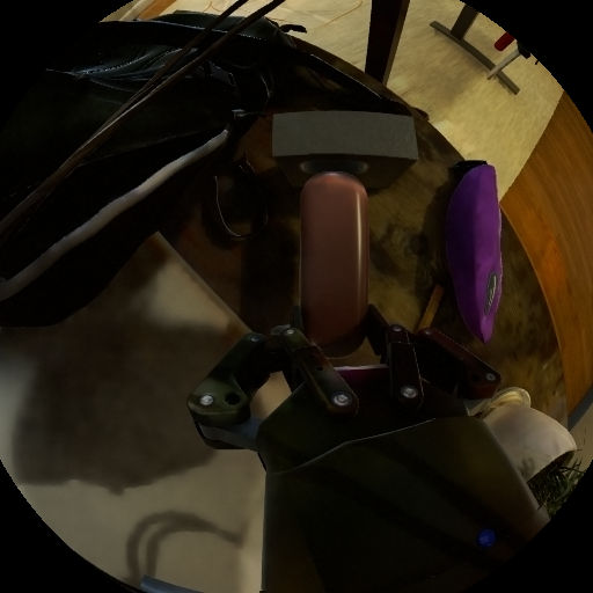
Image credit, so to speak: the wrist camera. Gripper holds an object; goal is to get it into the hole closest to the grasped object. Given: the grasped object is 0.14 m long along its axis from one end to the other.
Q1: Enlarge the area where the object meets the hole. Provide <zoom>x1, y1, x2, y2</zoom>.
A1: <zoom>170, 110, 450, 390</zoom>
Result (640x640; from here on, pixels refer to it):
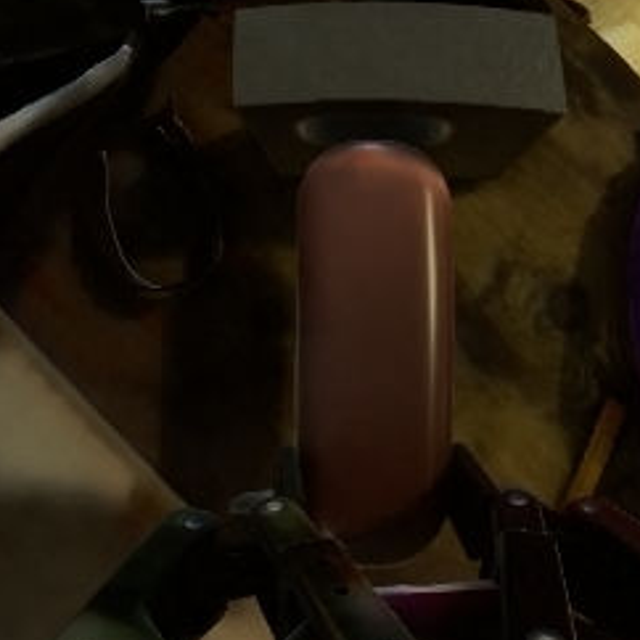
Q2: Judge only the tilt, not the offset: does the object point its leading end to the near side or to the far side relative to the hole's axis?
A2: far side
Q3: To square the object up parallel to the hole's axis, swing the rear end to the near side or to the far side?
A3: far side
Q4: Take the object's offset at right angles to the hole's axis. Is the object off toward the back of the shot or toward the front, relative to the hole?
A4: Toward the front
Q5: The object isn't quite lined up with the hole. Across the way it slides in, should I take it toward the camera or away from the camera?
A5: away
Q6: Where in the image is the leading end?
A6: (372, 147)
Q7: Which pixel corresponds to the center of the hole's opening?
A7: (373, 131)
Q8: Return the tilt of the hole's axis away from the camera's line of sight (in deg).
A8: 71
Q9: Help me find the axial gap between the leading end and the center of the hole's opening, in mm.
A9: 11.0
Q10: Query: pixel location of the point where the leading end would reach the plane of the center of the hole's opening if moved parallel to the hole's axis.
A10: (371, 118)
